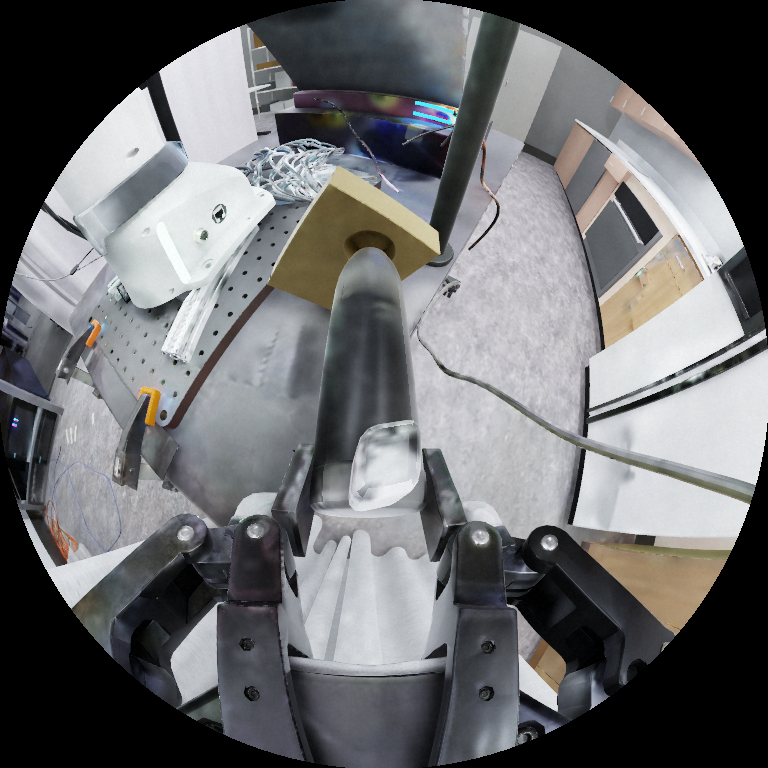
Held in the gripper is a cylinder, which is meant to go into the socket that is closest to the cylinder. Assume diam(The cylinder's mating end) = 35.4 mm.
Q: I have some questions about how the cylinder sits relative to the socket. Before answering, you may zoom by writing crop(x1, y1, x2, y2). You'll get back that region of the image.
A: crop(250, 180, 520, 450)
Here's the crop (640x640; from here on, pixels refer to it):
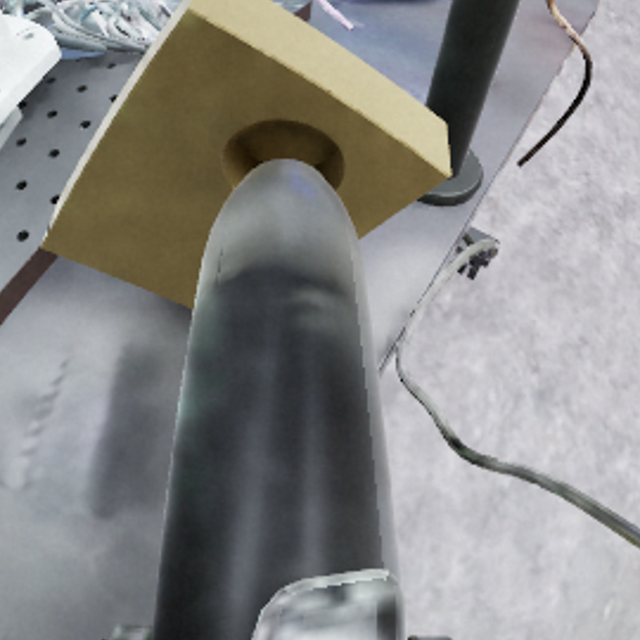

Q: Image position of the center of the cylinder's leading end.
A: (284, 194)

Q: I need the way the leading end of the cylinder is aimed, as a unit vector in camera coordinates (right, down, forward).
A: [-0.03, -0.83, 0.55]

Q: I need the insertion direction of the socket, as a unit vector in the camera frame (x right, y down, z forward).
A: [0.06, -0.94, 0.33]

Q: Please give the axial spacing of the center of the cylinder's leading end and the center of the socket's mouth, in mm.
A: 16.6 mm

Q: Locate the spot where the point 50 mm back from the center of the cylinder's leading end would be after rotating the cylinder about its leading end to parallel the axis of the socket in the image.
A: (264, 340)

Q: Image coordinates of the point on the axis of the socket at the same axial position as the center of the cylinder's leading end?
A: (277, 204)

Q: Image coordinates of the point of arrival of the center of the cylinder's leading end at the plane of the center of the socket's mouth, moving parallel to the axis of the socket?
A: (289, 157)

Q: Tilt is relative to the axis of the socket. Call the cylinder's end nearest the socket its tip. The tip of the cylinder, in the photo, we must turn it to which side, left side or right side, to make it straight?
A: right

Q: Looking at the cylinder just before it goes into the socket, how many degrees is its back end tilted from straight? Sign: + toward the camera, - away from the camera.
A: +15°

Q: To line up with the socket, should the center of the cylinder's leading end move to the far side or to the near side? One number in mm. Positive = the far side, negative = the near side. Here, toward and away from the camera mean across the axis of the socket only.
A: 4.4

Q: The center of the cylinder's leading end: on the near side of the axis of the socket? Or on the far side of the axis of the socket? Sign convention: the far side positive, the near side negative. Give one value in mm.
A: -4.4

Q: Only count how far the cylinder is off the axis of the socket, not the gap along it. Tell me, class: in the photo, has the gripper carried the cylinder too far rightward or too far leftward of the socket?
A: It has carried it too far rightward.

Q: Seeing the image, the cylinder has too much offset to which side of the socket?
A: The right
